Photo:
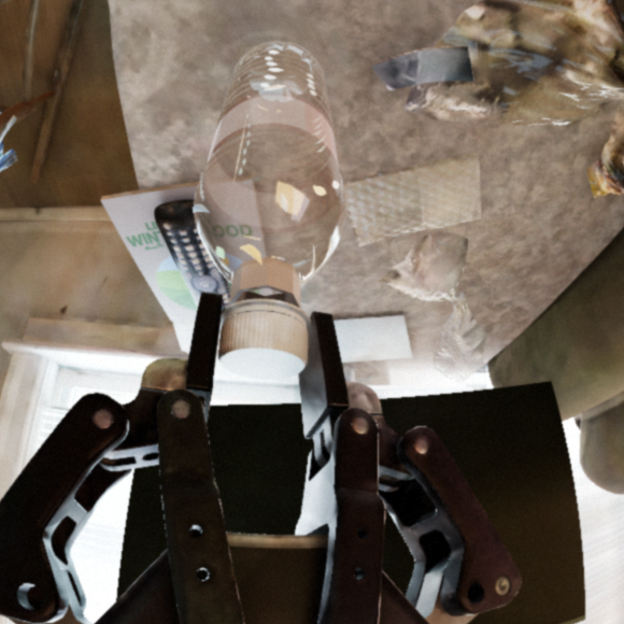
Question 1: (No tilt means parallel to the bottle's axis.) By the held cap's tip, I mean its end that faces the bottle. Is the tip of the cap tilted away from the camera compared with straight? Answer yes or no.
no

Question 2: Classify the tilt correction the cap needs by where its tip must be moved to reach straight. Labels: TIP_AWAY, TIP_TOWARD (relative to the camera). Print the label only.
TIP_AWAY

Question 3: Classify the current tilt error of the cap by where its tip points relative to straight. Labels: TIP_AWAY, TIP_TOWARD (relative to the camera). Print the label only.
TIP_TOWARD
